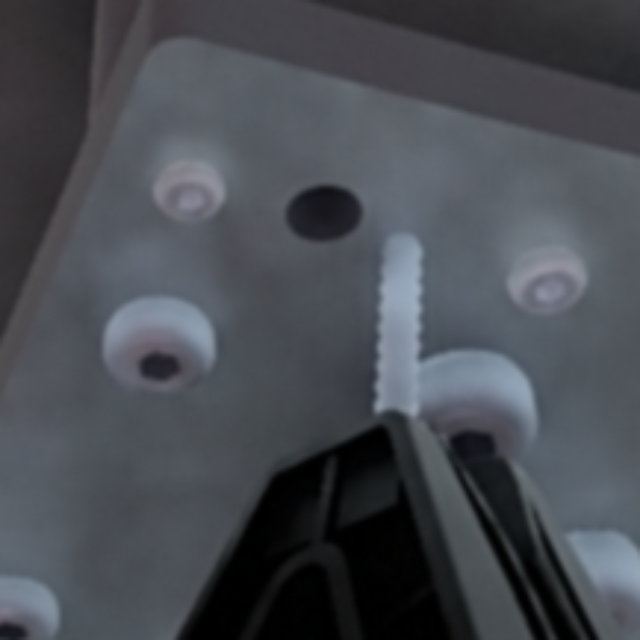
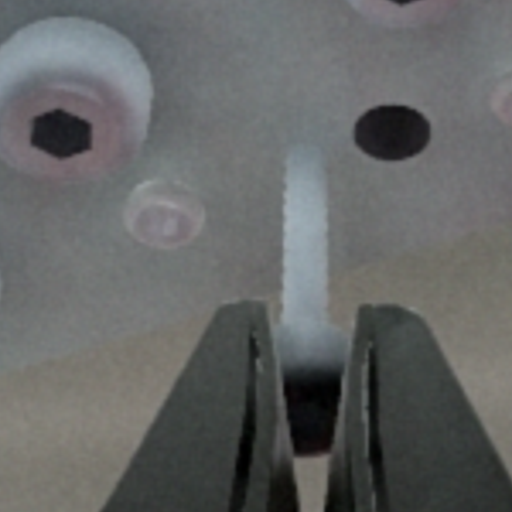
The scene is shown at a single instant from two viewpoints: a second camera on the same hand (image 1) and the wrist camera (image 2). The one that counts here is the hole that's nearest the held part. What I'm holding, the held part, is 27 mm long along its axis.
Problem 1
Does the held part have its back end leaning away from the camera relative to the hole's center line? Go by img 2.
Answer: no

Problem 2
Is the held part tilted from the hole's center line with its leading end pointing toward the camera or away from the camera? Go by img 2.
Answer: away

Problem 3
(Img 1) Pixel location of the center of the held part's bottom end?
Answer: [402, 244]

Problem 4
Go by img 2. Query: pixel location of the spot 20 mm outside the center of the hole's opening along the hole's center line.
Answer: [400, 342]

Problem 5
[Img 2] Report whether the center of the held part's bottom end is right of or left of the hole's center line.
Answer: left

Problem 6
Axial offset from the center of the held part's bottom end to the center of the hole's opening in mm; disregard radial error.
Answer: 0.4 mm

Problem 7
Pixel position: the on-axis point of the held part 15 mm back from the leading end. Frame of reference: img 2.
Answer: [305, 285]

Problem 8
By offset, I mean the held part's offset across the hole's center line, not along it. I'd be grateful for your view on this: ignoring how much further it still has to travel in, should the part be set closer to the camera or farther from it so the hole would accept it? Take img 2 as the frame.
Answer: closer

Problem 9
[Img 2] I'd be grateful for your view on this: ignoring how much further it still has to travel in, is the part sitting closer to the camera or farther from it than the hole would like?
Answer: farther

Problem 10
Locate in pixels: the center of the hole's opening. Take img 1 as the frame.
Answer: [324, 214]

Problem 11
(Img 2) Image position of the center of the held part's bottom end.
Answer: [305, 156]

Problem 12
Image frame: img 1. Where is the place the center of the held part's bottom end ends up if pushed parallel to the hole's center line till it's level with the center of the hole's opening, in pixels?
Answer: [401, 240]

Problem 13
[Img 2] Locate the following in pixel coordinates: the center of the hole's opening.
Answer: [392, 133]

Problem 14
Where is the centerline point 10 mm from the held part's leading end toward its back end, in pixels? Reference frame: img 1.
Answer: [399, 341]

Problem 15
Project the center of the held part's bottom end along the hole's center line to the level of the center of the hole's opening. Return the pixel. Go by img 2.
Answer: [305, 152]

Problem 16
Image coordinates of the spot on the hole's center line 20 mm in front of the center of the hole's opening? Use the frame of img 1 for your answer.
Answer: [342, 403]

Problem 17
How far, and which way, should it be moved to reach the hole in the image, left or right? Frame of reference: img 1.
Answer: 5.9 mm left

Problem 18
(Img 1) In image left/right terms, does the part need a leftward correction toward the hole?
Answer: Yes

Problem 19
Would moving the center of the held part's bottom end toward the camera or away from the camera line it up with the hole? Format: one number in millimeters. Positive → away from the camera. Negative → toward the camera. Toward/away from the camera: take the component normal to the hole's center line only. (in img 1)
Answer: -4.1

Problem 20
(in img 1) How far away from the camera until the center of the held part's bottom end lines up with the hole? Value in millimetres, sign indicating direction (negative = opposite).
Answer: -4.1
